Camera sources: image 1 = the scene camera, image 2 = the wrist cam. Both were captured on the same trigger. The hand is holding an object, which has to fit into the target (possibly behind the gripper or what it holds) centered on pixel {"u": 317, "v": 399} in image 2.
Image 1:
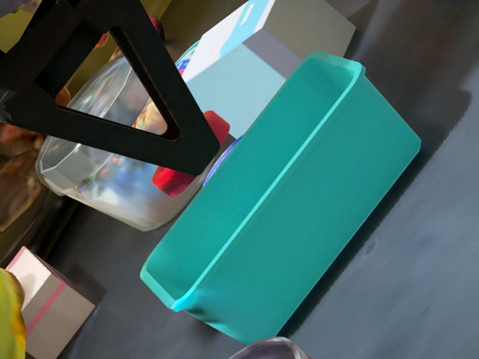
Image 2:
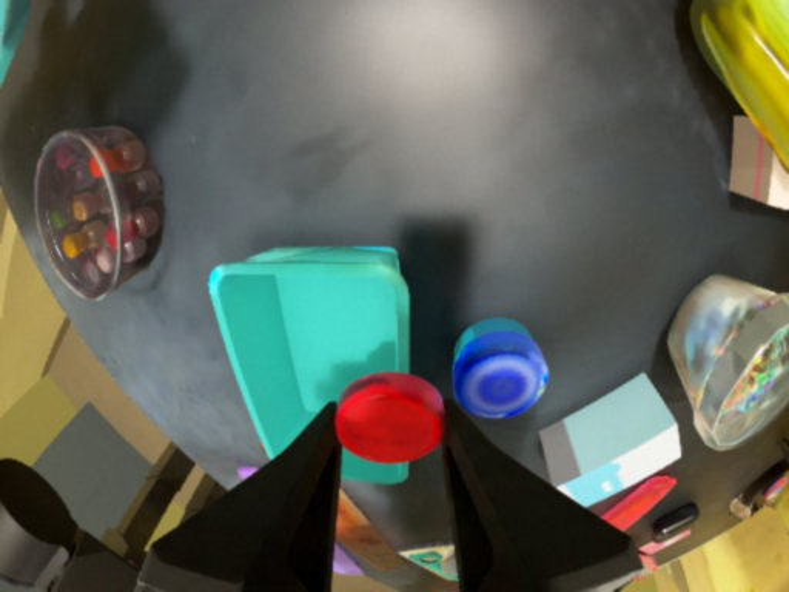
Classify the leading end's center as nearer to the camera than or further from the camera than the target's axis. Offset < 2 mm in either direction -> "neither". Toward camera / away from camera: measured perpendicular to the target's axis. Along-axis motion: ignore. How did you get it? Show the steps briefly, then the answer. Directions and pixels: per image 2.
Image 2: leading end at (390, 411), target at (317, 399)
Image 1: leading end at (200, 161), target at (246, 174)
Let g be the gap along the axis, d the offset away from image 2's camera, and s the offset to the right in image 2
s ≈ 25.5 mm
In image 2 it looks -5.3 mm out along the axis: 0.74 g + 0.67 d - 0.09 s = -5.3
In image 1 it looks 7.0 mm across the axis (down is positive): -0.97 d - 0.26 s = 7.0
Solving: g = 8.7 mm, d = -14.1 mm
Answer: nearer
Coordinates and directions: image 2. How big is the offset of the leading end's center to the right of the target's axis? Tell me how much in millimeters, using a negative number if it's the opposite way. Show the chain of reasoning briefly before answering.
Leading end at (390, 411), target at (317, 399)
Gap along the axis ≈ 8.6 mm
Pushed straight in, it lands at (393, 393)
Its miss has a component of 70.8 px to the right
Scale that way ≈ 2.77 px/mm
Offset = 70.8 / 2.77 = 25.6 mm
Answer: 25.6
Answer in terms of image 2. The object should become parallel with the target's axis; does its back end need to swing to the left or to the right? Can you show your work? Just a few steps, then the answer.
Leading end at (390, 411)
10 mm back along its center line: (390, 434)
If it were straight, that would be at (386, 433)
The difference has a component of 4.1 px to the right
At about 3.21 px/mm, that's 4.1 / 3.21 = 1.3 mm
Its back end leans asin(1.3 / 10) = 7° that way, so its leading end points to the left
Answer: left
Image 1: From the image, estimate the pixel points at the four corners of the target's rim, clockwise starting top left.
(308, 56), (359, 72), (178, 304), (143, 268)
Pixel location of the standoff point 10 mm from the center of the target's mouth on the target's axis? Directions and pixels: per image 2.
(310, 418)
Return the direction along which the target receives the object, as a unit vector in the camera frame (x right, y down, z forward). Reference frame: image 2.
[0.11, -0.44, 0.89]
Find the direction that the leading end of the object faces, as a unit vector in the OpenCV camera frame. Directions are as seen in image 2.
[-0.02, -0.46, 0.89]
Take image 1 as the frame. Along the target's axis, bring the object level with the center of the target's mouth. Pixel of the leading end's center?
(218, 175)
